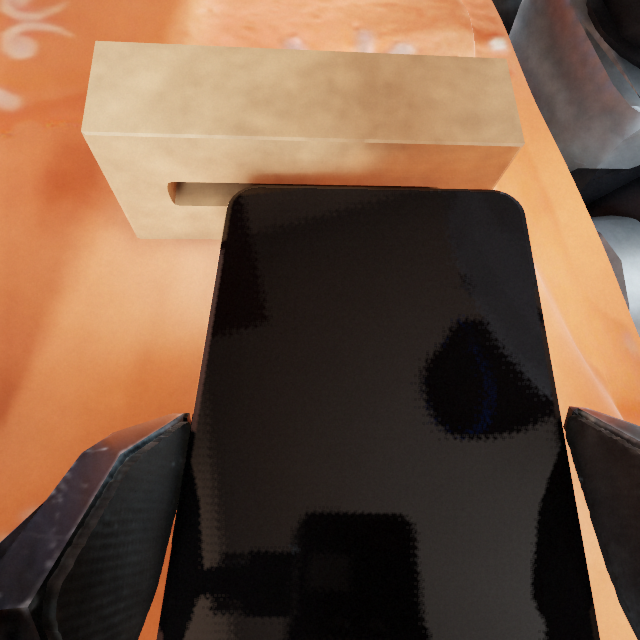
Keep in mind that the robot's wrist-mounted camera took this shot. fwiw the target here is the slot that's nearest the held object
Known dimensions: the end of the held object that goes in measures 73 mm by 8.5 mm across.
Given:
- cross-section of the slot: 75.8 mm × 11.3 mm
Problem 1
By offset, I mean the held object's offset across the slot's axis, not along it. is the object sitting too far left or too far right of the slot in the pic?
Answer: too far right
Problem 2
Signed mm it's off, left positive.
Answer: -17.8 mm
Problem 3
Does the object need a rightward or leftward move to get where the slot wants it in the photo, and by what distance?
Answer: Leftward, 17.8 mm
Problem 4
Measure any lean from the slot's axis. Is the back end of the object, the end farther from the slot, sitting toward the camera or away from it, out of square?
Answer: Toward the camera
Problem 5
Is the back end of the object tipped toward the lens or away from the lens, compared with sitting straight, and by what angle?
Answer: Toward the lens, 6°
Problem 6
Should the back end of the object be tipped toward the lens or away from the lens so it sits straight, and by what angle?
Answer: Away from the lens, 6°
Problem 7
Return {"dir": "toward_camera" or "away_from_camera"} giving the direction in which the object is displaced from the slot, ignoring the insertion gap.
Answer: {"dir": "toward_camera"}
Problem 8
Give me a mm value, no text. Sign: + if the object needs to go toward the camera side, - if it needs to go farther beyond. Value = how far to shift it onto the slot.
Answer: -10.4
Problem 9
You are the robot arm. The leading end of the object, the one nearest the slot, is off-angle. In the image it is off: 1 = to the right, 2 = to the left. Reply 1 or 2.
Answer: 1
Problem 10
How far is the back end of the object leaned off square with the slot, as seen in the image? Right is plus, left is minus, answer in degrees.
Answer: -4°
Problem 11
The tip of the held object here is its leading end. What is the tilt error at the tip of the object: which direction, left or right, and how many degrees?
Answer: Right, 4°
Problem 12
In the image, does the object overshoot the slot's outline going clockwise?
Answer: No.
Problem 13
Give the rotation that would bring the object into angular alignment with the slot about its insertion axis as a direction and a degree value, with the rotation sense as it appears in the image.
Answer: clockwise 6 deg
